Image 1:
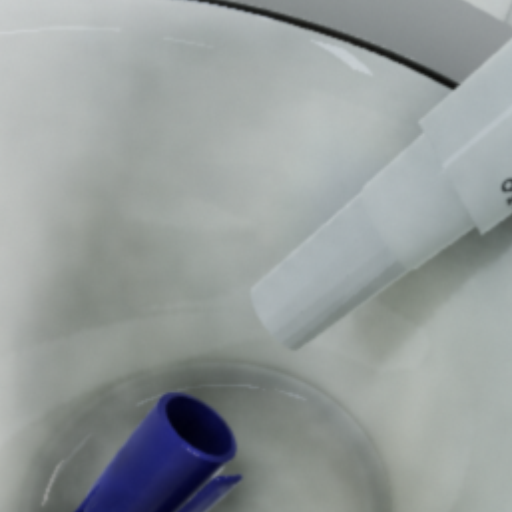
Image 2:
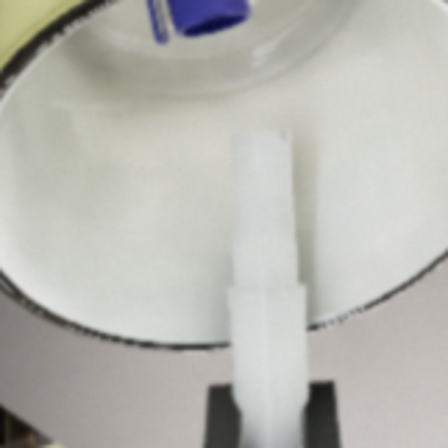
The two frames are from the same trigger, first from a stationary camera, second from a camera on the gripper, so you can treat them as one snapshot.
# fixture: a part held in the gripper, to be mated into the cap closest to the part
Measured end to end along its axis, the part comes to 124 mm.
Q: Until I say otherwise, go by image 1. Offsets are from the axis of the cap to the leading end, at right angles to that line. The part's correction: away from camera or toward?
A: Toward the camera.
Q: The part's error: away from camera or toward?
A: Away from the camera.
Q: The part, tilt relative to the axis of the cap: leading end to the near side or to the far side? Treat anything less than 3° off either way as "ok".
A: Far side
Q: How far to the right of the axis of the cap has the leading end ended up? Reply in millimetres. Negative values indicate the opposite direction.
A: -2.1
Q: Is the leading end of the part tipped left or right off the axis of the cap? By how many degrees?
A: Left, 9.3°
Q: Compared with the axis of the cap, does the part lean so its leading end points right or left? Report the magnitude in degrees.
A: Left, 9.3°
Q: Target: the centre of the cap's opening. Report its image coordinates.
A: x=200, y=425
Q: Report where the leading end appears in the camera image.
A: x=278, y=317
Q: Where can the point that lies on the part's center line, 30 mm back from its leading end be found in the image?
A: x=451, y=180
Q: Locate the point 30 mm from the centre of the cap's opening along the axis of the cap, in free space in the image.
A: x=318, y=294
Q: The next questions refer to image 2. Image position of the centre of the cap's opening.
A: x=214, y=25
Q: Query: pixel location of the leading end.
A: x=259, y=133
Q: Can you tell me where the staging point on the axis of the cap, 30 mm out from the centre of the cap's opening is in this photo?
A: x=253, y=173
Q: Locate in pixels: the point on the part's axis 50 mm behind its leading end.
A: x=270, y=388
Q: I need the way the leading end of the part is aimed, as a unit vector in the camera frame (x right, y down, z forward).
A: [-0.04, -1.00, 0.02]
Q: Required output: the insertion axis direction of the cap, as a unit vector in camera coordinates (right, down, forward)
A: [-0.26, -0.97, 0.02]
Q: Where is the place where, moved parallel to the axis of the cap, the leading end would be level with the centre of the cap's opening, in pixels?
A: x=230, y=21
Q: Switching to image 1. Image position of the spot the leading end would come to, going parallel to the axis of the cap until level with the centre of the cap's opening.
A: x=195, y=412
